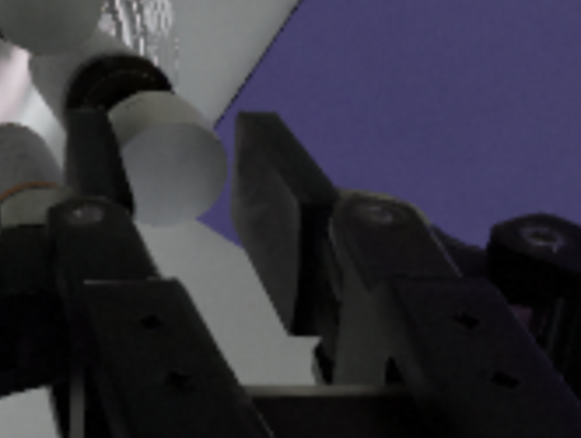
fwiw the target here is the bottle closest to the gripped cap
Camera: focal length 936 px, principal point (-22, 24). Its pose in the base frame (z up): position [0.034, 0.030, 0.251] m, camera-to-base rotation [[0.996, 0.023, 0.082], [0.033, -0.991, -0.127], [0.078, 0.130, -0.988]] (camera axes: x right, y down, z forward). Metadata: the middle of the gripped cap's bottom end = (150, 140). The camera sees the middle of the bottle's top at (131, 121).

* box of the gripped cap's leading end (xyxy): [96, 90, 203, 188]
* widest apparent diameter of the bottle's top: 92 px
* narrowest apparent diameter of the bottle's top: 88 px
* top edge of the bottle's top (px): (132, 75)
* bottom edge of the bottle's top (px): (130, 167)
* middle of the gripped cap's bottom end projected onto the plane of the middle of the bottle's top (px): (138, 128)
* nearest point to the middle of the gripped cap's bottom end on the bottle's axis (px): (143, 133)
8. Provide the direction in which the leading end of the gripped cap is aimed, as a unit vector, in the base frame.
[-0.01, 0.22, -0.98]
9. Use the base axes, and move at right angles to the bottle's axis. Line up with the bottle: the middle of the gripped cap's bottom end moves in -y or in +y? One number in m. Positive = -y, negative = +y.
-0.001
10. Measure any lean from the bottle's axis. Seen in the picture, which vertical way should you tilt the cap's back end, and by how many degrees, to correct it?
Up, 13°
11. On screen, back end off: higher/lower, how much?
Lower, 13°
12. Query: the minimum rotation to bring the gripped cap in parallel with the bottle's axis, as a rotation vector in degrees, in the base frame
[-13, -1, 0]
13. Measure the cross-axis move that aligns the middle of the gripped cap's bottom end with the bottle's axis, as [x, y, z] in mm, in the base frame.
[-1.3, 1.4, 0.0]
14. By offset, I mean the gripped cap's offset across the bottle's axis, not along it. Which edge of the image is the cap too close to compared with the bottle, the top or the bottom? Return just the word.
bottom
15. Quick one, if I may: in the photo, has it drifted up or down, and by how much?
Down, 1 mm
